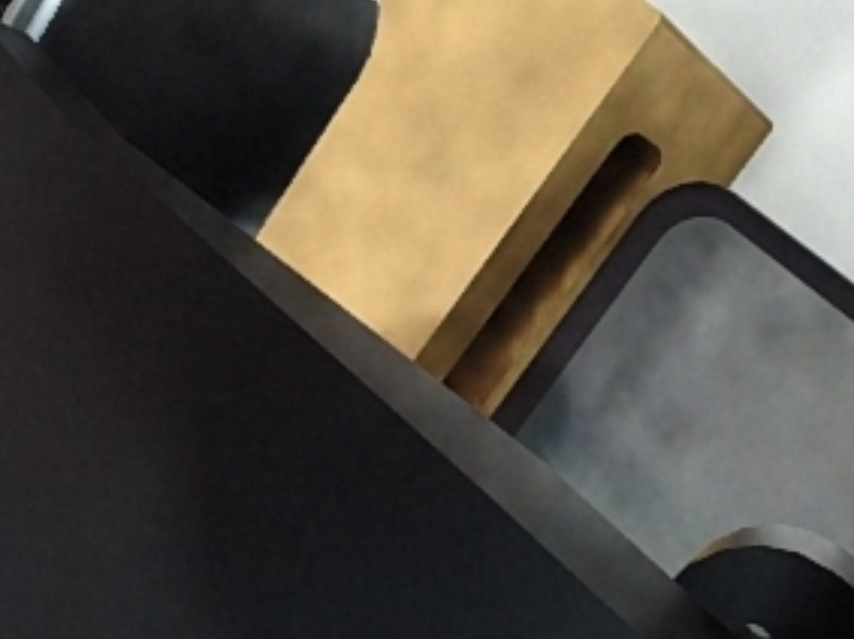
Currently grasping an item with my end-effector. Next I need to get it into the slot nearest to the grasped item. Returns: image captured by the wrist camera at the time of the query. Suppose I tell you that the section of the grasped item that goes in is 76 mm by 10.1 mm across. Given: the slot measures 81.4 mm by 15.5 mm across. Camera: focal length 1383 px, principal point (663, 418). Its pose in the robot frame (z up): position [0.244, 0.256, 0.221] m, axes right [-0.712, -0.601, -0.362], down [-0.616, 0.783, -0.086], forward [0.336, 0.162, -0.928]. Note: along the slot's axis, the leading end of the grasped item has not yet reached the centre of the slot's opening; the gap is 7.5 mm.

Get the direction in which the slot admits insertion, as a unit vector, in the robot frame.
[1.00, 0.00, 0.00]

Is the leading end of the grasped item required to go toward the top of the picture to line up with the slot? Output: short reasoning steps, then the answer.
Leading end at (540, 365), slot at (489, 358)
Gap along the axis ≈ 7.5 mm
Pushed straight in, it lands at (507, 335)
Its miss has a component of 28.4 px toward the top of the picture
Scale that way ≈ 6.57 px/mm
Offset = 28.4 / 6.57 = 4.3 mm
Final answer: No

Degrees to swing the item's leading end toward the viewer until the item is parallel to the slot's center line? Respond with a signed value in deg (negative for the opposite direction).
9

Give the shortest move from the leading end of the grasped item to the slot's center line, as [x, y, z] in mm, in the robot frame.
[0.0, 4.4, 0.3]
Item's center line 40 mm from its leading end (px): (719, 533)
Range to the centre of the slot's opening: 21.3 cm
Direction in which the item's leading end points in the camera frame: [-0.65, -0.59, 0.47]
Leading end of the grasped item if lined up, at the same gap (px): (522, 388)
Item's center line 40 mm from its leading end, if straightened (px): (735, 537)
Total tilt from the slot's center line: 9°
